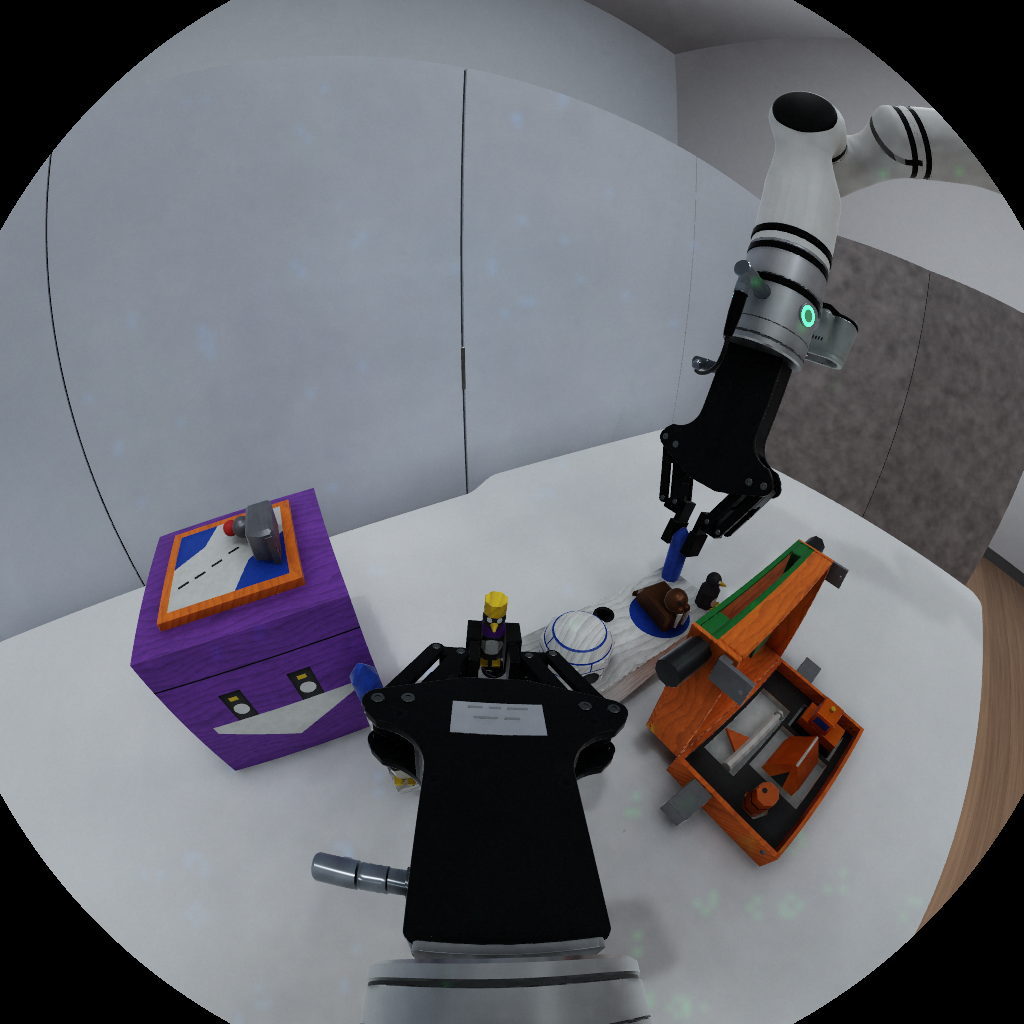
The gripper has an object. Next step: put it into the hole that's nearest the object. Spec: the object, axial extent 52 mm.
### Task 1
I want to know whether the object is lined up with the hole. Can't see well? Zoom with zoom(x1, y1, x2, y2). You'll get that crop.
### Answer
zoom(440, 610, 540, 710)
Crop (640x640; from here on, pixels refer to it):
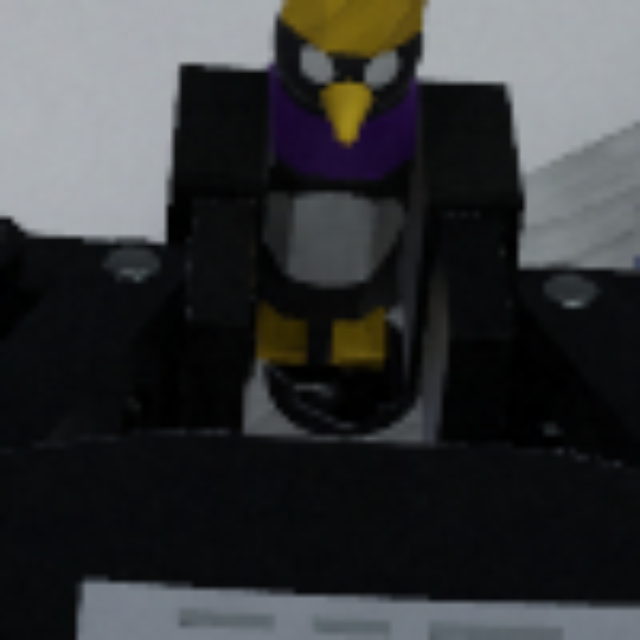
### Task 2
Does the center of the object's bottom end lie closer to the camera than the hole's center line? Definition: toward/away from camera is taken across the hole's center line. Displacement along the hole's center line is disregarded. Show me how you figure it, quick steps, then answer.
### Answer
Lower end at (307, 367), hole at (345, 373)
Gap along the axis ≈ 8.9 mm
Pushed straight in, it lands at (310, 425)
Its miss has a component of 51.1 px closer to the camera
Scale that way ≈ 9.34 px/mm
Offset = 51.1 / 9.34 = 5.5 mm
Final answer: Yes
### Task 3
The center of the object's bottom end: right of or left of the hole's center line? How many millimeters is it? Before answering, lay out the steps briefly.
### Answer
Lower end at (307, 367), hole at (345, 373)
Gap along the axis ≈ 8.9 mm
Pushed straight in, it lands at (310, 425)
Its miss has a component of 36.3 px left
Scale that way ≈ 11.61 px/mm
Offset = 36.3 / 11.61 = 3.1 mm
Final answer: 3.1 mm left
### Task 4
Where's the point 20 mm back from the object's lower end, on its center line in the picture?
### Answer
(326, 216)
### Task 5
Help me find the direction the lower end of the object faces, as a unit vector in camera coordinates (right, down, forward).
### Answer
[-0.11, 0.85, 0.51]
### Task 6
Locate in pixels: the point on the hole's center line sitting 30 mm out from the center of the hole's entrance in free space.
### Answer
(338, 157)
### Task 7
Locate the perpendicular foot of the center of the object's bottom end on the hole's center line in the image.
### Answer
(343, 314)
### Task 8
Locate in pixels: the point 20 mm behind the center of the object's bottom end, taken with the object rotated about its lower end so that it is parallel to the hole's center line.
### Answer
(300, 221)
